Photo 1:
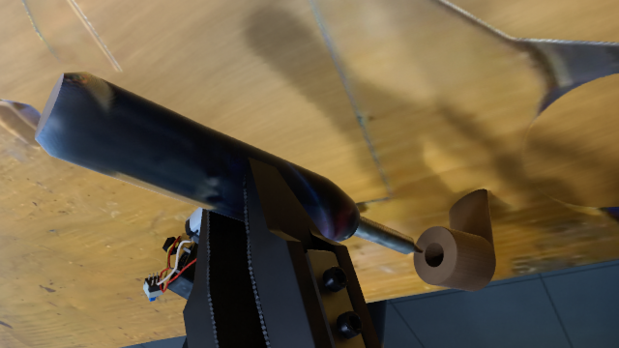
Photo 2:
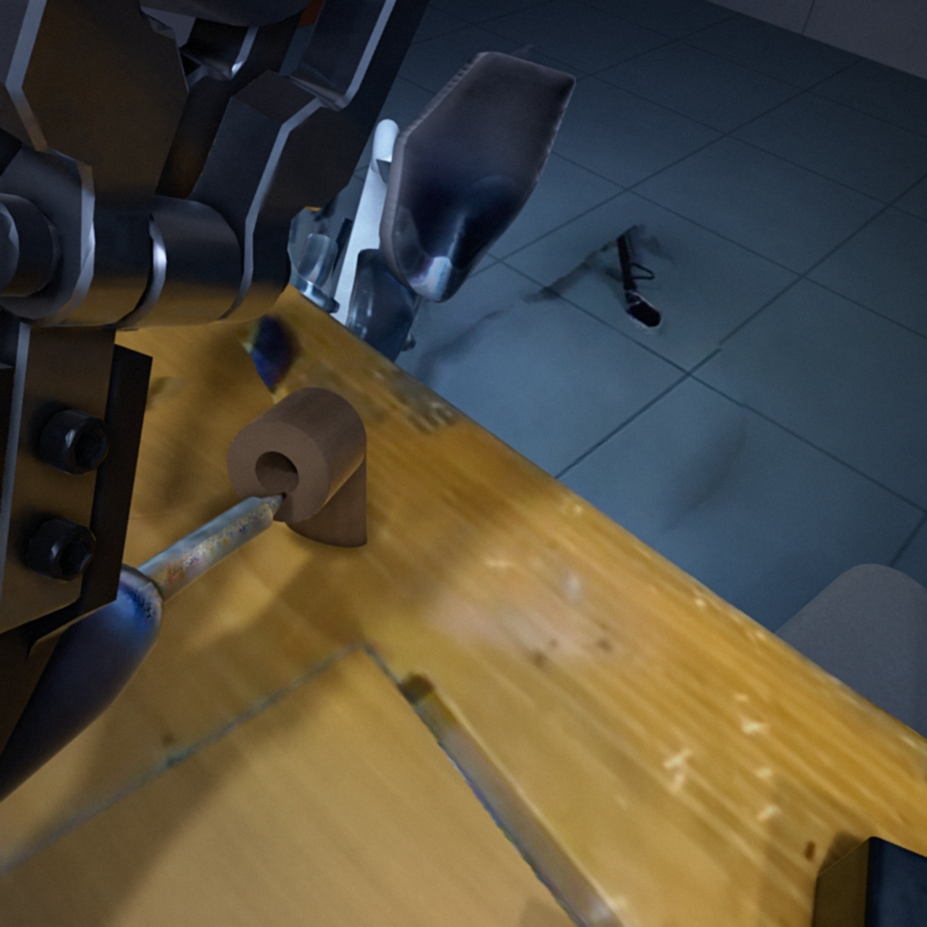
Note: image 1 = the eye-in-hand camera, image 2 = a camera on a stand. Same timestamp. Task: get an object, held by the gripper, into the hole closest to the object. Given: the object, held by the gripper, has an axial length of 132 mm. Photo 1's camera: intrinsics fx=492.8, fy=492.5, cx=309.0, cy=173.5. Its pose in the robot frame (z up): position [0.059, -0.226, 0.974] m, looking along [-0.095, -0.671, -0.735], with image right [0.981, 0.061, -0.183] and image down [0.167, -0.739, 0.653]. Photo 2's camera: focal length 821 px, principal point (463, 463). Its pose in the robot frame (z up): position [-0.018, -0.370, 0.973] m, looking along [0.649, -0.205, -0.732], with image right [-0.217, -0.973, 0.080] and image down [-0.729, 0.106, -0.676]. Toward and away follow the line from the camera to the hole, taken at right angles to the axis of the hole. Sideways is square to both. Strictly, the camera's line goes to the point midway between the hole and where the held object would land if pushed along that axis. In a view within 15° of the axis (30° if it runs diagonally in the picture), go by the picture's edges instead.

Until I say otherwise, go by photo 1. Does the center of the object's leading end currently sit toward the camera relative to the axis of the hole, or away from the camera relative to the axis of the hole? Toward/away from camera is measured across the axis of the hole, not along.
away
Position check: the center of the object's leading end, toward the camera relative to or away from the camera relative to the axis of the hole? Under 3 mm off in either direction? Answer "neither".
away
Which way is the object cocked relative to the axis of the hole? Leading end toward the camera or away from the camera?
away
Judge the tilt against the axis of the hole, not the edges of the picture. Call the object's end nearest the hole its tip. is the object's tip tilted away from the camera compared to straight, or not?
yes
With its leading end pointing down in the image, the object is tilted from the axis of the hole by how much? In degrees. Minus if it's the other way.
+6
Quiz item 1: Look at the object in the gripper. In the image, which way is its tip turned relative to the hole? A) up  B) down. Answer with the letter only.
B
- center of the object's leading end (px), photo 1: (422, 251)
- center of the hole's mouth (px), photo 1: (434, 254)
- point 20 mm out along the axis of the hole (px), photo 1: (393, 246)
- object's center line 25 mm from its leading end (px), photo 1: (376, 233)
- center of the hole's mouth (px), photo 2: (276, 473)
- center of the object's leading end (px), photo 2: (285, 493)
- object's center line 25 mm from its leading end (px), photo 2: (202, 556)
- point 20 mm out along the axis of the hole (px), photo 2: (225, 520)
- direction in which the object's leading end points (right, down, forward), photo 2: [0.37, -0.39, 0.84]
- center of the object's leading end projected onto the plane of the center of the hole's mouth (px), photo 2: (290, 489)
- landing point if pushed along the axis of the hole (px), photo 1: (426, 252)
